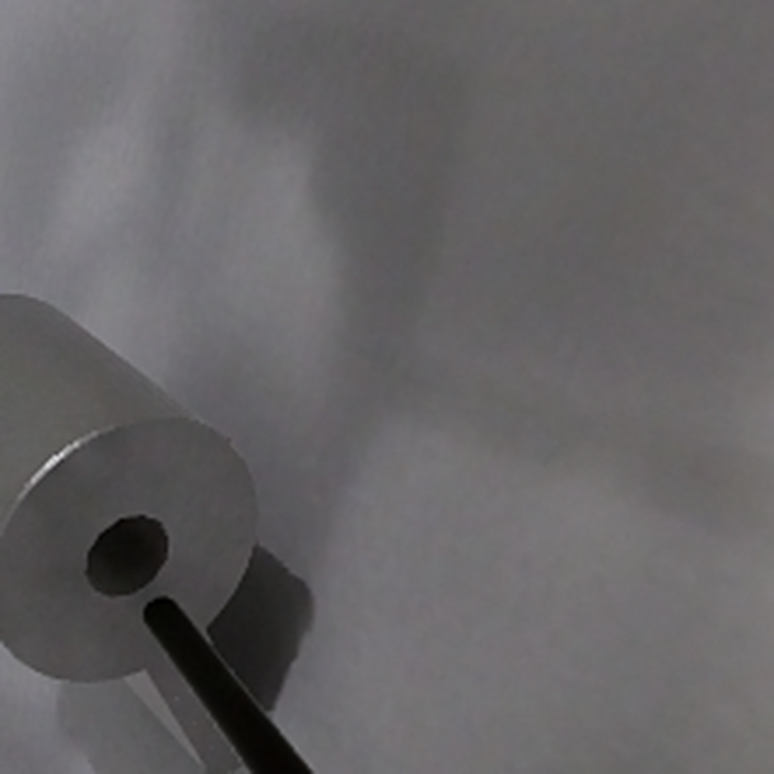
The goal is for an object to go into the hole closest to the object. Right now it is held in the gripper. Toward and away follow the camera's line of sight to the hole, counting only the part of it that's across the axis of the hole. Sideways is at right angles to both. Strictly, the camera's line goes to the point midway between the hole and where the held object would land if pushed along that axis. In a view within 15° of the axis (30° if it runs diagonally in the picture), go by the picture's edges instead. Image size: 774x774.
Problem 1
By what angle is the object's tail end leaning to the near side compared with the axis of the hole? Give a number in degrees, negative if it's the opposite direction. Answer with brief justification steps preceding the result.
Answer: If it were straight, the object would be seen about 45° from end-on
It's seen about 38° from end-on
Its tail end leans 45 - 38 = 7° to the near side, so its leading end points to the far side
Final answer: 7

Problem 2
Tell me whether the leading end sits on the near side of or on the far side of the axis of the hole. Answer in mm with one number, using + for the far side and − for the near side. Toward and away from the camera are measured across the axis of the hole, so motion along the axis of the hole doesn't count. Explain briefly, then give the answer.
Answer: Leading end at (157, 609), hole at (127, 556)
Gap along the axis ≈ 2.7 mm
Pushed straight in, it lands at (146, 598)
Its miss has a component of 43.2 px to the far side
Scale that way ≈ 6.24 px/mm
Offset = 43.2 / 6.24 = 6.9 mm
Final answer: 6.9

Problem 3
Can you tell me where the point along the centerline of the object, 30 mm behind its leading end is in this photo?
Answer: (269, 757)

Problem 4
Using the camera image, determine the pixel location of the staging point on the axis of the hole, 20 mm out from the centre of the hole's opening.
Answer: (219, 647)

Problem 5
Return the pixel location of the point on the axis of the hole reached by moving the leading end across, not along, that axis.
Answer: (138, 567)
